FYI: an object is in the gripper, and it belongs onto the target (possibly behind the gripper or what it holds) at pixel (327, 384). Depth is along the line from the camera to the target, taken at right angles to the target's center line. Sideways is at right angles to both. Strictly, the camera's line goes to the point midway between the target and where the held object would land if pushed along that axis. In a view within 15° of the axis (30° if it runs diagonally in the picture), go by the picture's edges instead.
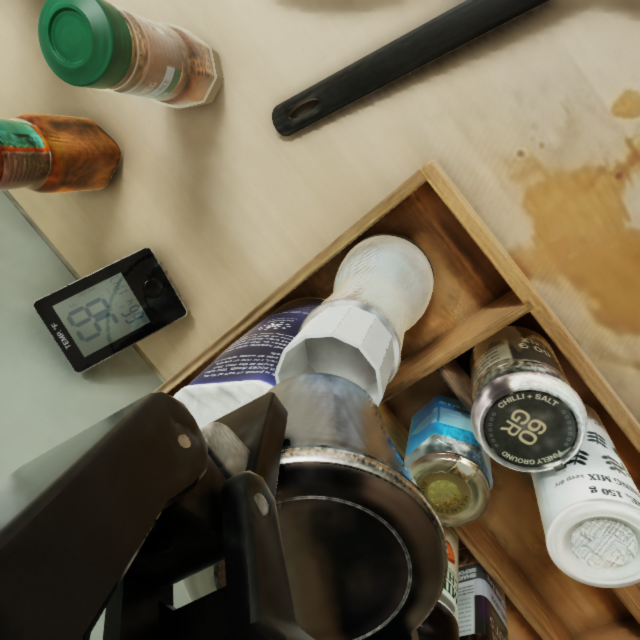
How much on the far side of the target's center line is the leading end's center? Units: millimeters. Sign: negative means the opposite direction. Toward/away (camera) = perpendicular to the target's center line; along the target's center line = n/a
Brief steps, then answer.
Leading end at (317, 432), target at (327, 384)
Gap along the axis ≈ 13.8 mm
Pushed straight on, it lands at (326, 413)
Its miss has a component of 25.6 px further from the camera
Scale that way ≈ 2.28 px/mm
Offset = 25.6 / 2.28 = 11.2 mm
Answer: 11.2
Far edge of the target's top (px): (305, 425)
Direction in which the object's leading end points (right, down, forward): [0.01, -0.33, 0.94]
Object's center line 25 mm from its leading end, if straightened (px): (295, 475)
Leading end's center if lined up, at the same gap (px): (317, 402)
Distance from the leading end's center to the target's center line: 12.3 mm
